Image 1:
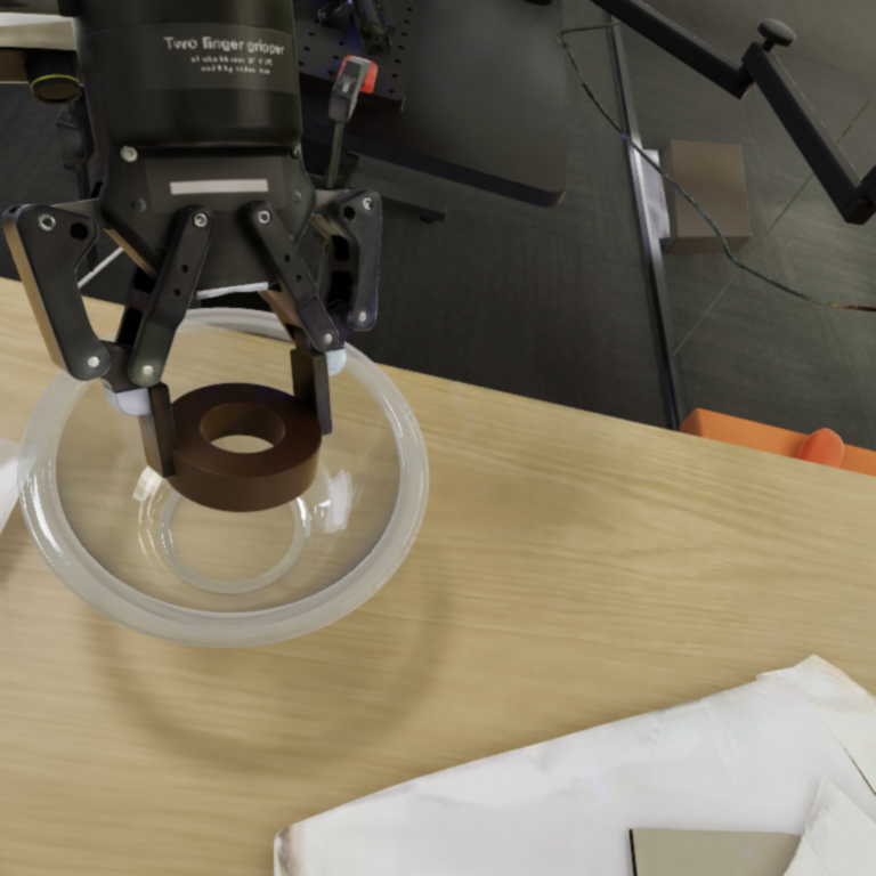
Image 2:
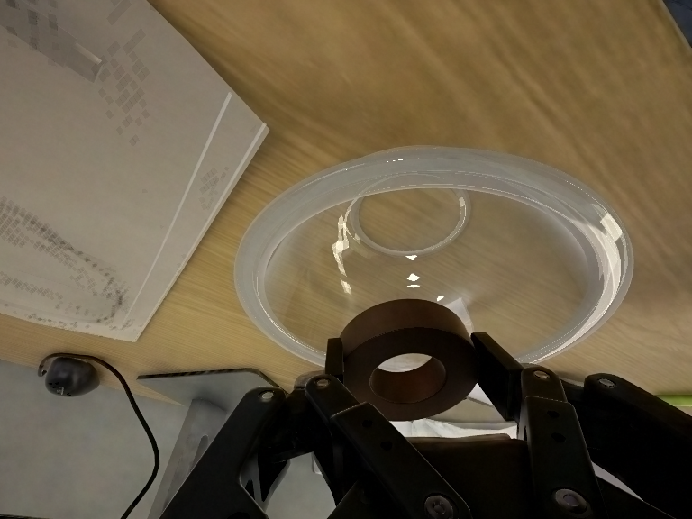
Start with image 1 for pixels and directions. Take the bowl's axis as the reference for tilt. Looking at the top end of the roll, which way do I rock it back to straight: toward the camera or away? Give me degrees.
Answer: Toward the camera, 18°
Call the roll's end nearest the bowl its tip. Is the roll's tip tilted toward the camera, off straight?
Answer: Yes.
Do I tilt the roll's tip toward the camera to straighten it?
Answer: No.
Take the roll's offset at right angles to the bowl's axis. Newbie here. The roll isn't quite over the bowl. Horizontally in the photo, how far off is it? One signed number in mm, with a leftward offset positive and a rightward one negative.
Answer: -1 mm
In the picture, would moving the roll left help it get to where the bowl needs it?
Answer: Yes
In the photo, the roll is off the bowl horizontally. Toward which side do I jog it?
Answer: The left side
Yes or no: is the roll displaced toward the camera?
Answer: Yes
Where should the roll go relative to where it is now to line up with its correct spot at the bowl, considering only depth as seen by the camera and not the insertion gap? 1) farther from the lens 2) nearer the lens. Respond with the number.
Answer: 1
